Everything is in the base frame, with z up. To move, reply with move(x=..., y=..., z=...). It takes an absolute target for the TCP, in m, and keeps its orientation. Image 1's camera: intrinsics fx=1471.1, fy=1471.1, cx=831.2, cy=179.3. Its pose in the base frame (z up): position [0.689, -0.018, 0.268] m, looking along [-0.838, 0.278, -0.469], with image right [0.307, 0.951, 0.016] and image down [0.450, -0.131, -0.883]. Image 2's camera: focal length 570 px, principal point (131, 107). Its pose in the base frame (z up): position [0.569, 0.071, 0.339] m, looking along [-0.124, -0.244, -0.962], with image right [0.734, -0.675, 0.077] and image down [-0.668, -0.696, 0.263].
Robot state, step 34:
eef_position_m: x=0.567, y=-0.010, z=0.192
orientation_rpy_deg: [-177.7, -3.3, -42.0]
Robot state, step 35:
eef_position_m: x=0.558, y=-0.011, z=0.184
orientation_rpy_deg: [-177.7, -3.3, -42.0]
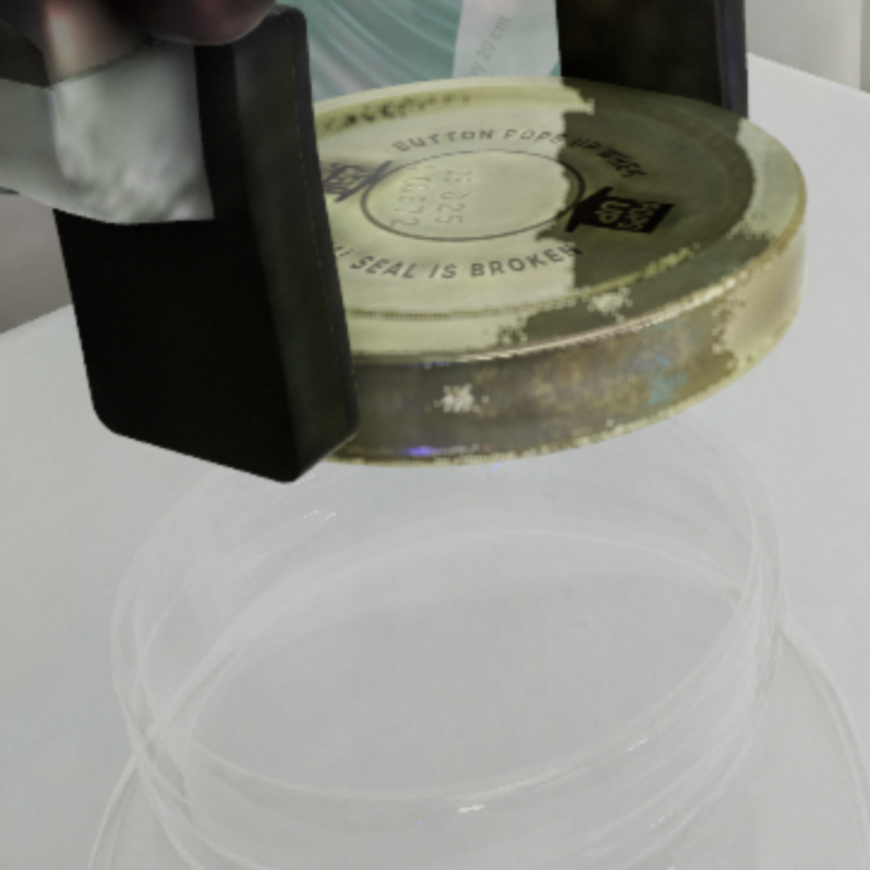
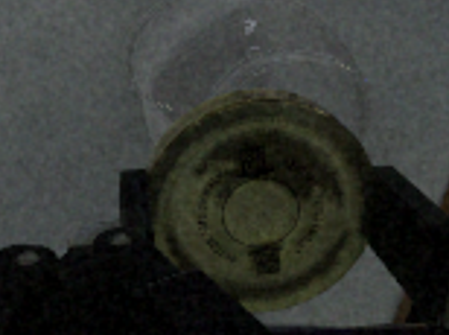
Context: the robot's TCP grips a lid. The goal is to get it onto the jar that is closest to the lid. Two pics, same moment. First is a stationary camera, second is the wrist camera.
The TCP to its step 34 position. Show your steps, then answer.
Now at x=0.558, y=-0.011, z=0.184
Move by x=0.009, y=0.001, z=0.008
x: 0.558 + 0.009 = 0.567
y: -0.011 + 0.001 = -0.010
z: 0.184 + 0.008 = 0.192
So: move(x=0.567, y=-0.010, z=0.192)
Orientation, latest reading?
[-177.7, -3.3, -42.0]
